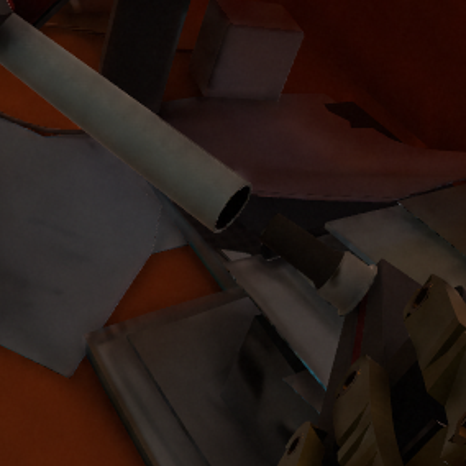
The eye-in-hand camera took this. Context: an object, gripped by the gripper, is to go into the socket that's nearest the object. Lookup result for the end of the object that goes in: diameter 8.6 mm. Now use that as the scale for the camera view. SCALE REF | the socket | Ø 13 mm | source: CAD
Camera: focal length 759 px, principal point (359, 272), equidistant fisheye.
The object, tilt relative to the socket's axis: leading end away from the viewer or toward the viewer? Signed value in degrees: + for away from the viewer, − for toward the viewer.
-19
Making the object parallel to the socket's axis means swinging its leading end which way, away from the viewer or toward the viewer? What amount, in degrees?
Away, 19 degrees
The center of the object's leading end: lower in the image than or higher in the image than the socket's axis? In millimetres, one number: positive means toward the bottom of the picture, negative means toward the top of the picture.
-1.6
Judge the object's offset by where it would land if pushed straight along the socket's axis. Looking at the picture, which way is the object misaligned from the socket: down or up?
Up
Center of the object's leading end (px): (267, 225)
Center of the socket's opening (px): (233, 208)
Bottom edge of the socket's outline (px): (217, 229)
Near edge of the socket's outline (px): (226, 203)
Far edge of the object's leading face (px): (266, 224)
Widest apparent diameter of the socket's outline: 53 px
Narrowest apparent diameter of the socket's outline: 16 px
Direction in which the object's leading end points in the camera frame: [-0.79, -0.58, -0.21]
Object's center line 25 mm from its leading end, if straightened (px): (352, 287)
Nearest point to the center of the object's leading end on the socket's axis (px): (265, 232)
